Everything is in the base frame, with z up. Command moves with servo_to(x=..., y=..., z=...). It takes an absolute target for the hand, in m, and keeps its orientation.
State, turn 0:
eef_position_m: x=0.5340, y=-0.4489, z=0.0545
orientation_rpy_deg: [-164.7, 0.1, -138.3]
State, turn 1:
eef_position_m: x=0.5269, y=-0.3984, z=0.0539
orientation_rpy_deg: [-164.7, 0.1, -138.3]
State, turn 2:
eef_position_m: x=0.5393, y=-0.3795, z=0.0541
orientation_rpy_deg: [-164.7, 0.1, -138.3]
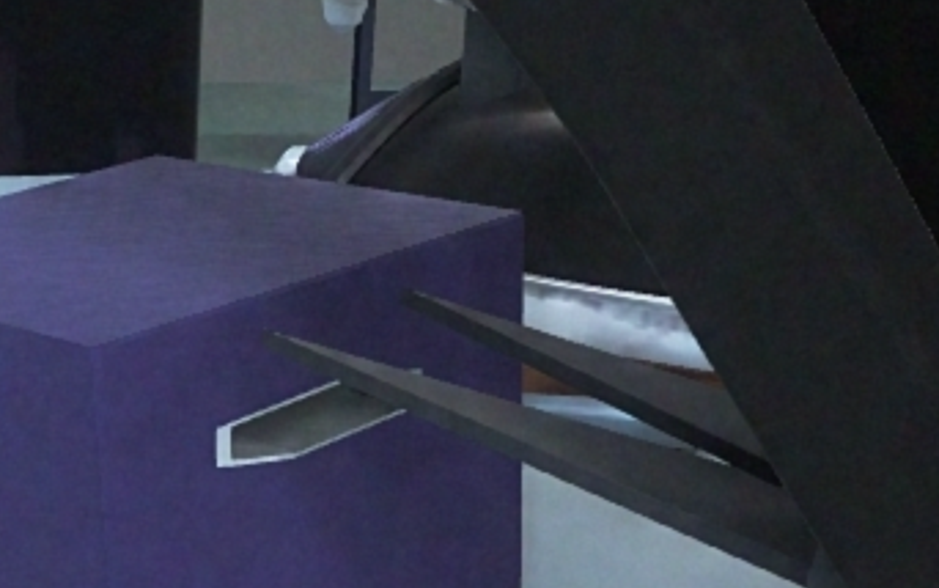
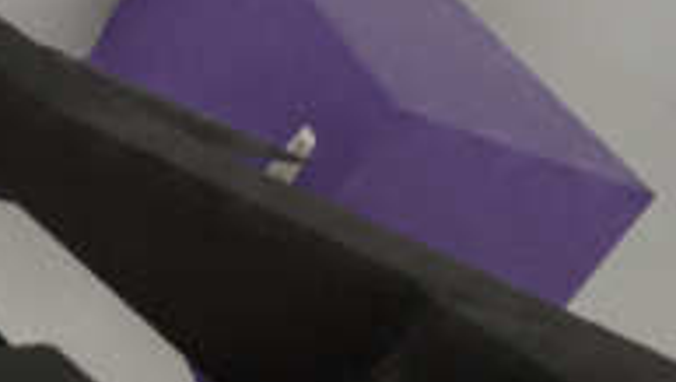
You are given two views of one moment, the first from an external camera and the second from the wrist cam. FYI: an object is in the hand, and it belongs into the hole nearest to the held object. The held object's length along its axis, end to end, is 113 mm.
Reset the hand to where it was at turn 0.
servo_to(x=0.5340, y=-0.4489, z=0.0545)
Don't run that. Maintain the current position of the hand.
servo_to(x=0.5393, y=-0.3795, z=0.0541)
